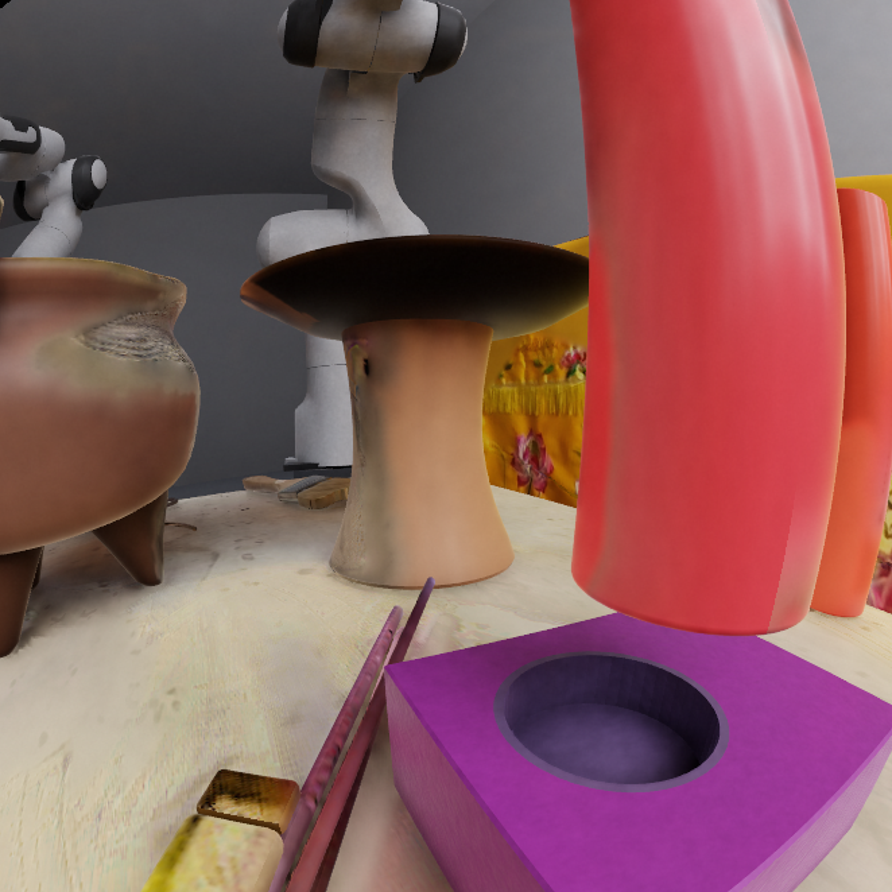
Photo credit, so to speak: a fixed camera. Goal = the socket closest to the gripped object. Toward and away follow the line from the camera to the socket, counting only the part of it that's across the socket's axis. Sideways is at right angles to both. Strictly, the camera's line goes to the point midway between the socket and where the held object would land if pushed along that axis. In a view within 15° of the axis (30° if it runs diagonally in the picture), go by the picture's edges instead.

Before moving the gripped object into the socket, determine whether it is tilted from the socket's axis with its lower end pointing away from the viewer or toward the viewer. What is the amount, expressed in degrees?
Toward, 1°
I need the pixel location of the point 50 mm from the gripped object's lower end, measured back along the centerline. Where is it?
[707, 248]
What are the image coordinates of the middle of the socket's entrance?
[613, 708]
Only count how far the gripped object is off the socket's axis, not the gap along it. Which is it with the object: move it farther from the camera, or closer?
Move it farther from the camera, 0.9 mm.
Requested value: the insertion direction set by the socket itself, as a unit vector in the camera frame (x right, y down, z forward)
[0.00, 0.94, 0.34]
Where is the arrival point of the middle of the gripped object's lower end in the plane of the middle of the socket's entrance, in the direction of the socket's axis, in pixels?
[663, 720]
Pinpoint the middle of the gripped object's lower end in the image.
[689, 587]
